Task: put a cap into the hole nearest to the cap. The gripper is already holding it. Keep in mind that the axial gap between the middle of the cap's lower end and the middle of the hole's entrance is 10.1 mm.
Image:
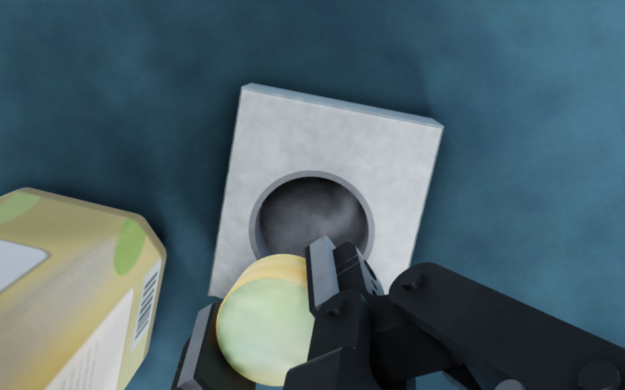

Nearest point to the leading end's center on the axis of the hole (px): (310, 242)
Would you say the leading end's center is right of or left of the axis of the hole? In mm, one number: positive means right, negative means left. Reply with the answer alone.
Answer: -4.1
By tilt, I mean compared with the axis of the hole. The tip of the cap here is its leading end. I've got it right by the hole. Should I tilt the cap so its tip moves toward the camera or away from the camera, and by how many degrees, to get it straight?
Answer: Tip toward the camera, 3°
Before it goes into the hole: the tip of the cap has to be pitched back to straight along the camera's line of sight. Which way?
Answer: Toward the lens
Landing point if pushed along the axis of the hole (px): (288, 292)
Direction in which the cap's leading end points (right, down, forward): [0.10, -0.18, 0.98]
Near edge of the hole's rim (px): (320, 177)
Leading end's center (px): (285, 305)
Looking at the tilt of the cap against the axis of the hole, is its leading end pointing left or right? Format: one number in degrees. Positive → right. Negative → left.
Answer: 4
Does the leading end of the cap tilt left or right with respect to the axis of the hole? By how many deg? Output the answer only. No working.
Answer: Right, 4 degrees
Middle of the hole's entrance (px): (311, 232)
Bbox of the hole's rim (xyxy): [255, 176, 368, 285]
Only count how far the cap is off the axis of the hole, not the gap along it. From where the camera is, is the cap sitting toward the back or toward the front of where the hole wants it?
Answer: back
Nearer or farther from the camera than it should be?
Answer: farther
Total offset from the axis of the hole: 21.2 mm
